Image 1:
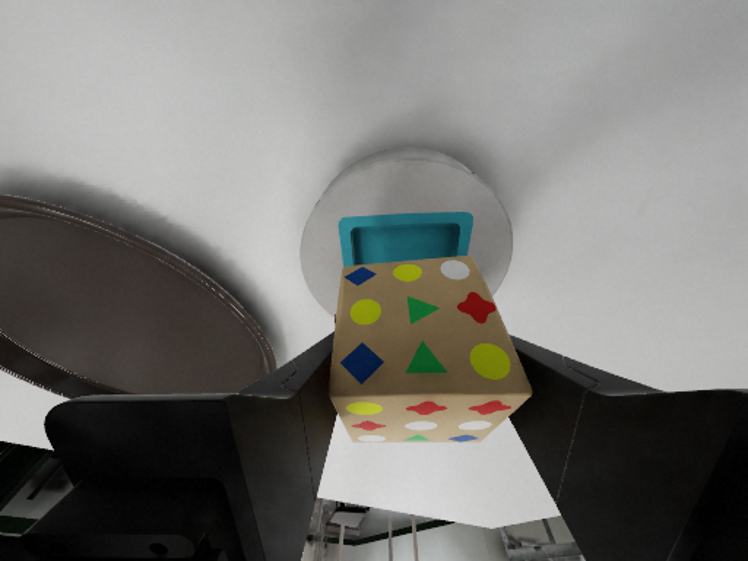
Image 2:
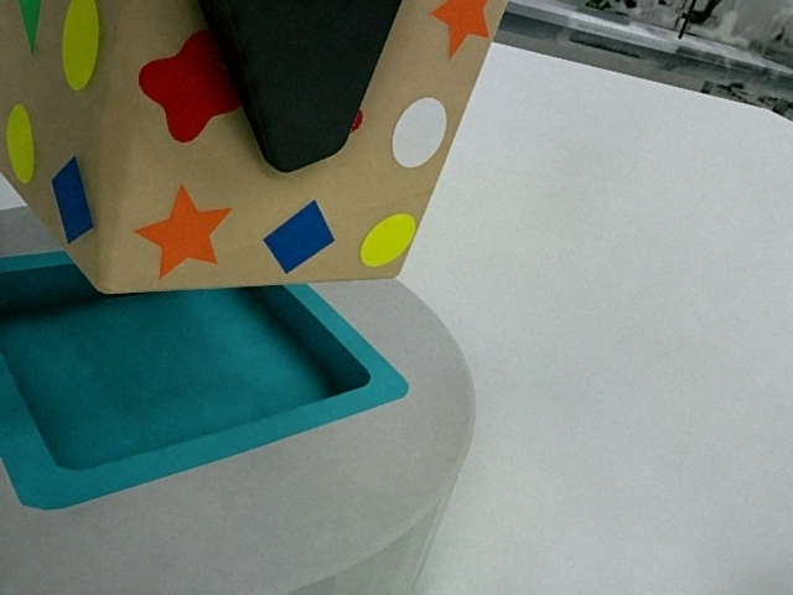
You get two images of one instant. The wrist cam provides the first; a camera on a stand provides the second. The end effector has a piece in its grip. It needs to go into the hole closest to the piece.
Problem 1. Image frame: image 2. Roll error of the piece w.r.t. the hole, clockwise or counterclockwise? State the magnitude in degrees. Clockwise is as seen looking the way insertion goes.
counterclockwise, 2.6°
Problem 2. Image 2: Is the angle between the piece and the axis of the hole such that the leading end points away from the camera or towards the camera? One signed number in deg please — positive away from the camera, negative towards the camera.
-4.0
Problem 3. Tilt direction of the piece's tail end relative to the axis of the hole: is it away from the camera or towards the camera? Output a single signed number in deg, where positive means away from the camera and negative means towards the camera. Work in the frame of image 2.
4.0
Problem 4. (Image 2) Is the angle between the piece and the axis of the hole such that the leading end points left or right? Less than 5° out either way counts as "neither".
left
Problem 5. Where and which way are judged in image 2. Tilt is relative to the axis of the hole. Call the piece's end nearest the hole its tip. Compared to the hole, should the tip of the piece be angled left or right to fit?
Right.
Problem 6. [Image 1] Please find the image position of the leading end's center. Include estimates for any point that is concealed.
[407, 300]
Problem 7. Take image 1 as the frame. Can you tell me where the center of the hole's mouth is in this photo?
[403, 271]
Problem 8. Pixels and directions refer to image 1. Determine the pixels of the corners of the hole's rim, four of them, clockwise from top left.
[347, 227], [462, 220], [449, 306], [359, 309]
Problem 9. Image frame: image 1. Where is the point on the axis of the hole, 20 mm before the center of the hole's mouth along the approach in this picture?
[406, 292]
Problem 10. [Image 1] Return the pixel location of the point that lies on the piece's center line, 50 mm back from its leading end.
[419, 405]
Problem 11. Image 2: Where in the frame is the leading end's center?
[191, 212]
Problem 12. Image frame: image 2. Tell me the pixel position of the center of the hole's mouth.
[175, 329]
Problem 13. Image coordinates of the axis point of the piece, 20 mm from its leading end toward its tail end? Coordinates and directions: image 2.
[217, 102]
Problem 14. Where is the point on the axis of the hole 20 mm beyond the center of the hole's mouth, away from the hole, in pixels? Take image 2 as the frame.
[183, 237]
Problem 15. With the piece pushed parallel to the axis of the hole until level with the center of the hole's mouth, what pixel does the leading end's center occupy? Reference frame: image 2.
[180, 329]
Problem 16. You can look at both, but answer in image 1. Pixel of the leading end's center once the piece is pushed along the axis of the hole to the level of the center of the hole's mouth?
[403, 272]
